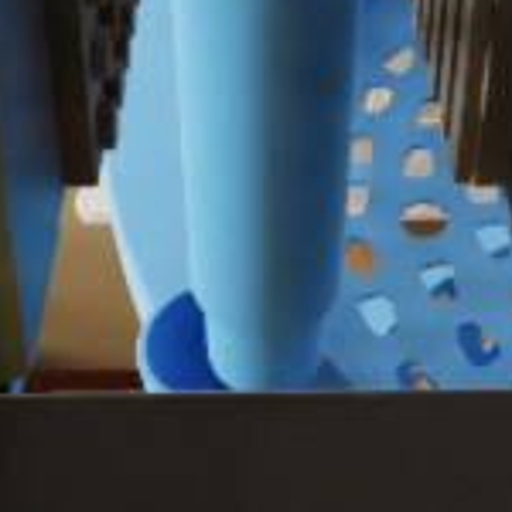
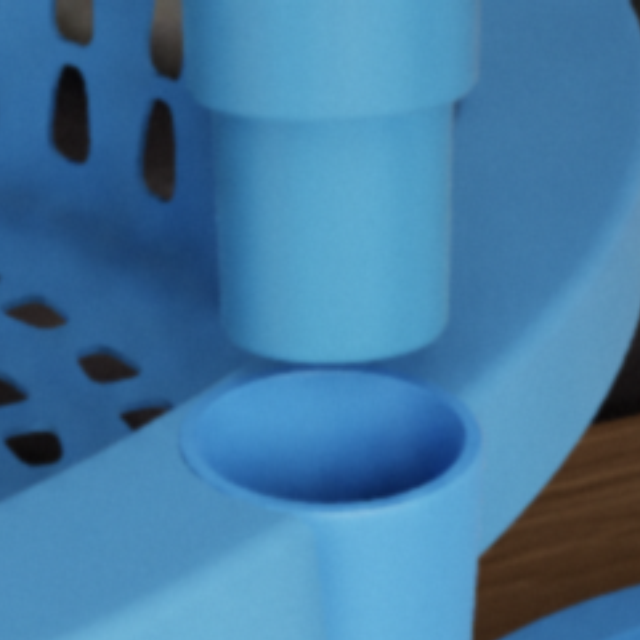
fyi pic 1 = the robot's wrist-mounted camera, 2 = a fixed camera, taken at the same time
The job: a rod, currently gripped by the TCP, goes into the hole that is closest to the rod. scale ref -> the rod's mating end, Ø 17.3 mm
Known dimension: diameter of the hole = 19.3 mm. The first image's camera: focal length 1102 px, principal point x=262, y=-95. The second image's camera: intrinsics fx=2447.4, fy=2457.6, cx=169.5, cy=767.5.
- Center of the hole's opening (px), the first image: x=208, y=338
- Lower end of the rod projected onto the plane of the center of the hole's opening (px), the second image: x=334, y=367

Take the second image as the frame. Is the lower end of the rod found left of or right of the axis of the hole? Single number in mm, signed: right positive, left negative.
0.3

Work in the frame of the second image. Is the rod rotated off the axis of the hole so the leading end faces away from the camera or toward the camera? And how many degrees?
8.4° toward
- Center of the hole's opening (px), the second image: x=329, y=434
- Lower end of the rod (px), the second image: x=334, y=327
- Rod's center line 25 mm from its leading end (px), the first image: x=266, y=242
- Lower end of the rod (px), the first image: x=265, y=346

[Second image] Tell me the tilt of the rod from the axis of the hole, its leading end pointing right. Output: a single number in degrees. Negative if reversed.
1.5
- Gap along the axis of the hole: 3.3 mm
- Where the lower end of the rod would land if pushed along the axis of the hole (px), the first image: x=268, y=360

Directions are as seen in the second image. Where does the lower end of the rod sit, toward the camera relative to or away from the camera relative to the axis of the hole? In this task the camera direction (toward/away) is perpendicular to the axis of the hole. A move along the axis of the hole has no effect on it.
Away
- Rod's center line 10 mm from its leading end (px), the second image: x=333, y=197
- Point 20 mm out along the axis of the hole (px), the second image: x=333, y=176
